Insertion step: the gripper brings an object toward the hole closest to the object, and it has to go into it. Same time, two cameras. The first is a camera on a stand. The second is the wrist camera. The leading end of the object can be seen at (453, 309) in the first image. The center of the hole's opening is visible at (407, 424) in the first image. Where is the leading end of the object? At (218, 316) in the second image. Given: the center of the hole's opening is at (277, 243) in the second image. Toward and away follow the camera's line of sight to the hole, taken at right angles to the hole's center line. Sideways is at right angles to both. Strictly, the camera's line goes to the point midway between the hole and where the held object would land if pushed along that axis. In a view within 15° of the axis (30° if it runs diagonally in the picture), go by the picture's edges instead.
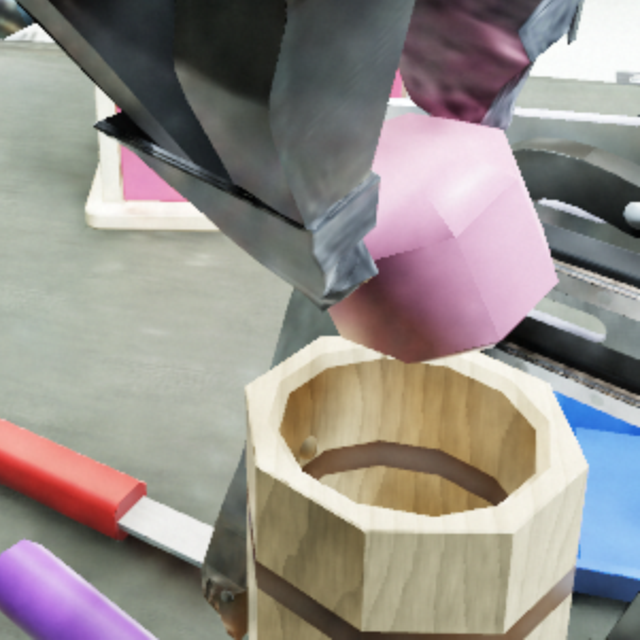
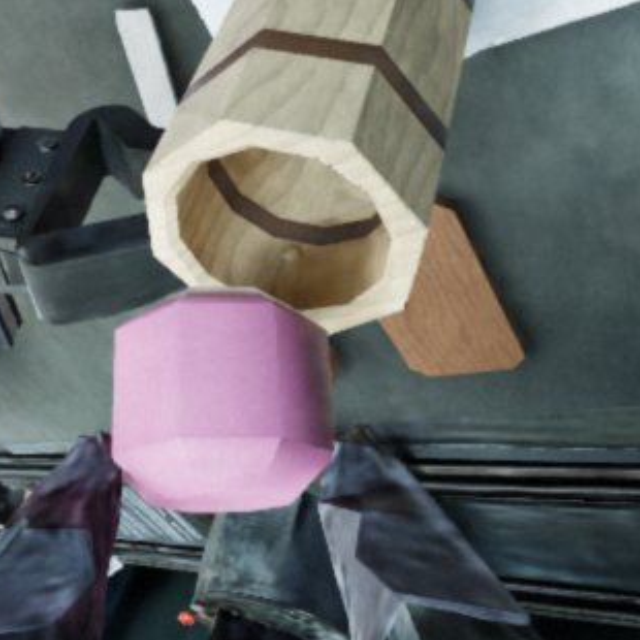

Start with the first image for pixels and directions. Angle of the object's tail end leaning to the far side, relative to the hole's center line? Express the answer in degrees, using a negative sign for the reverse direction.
-8
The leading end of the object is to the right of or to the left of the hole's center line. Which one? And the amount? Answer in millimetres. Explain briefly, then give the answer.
Leading end at (453, 309), hole at (407, 424)
Gap along the axis ≈ 18.4 mm
Pushed straight in, it lands at (445, 423)
Its miss has a component of 38.8 px right
Scale that way ≈ 7.82 px/mm
Offset = 38.8 / 7.82 = 5.0 mm
Final answer: right, 5.0 mm
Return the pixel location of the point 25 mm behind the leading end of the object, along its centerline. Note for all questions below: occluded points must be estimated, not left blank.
(385, 158)
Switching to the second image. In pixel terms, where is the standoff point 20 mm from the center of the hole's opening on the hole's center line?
(241, 346)
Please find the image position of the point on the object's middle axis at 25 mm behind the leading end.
(223, 500)
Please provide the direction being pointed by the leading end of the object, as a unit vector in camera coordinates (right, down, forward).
[-0.02, -0.93, 0.36]
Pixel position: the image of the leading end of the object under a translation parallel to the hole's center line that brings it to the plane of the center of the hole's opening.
(254, 221)
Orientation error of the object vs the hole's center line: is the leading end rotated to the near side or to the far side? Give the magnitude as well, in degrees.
near side, 10 degrees
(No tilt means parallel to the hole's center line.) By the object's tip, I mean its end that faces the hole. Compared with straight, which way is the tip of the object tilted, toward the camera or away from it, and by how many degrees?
Toward the camera, 10°
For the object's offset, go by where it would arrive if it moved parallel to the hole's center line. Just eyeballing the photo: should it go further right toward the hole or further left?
It should go further right.
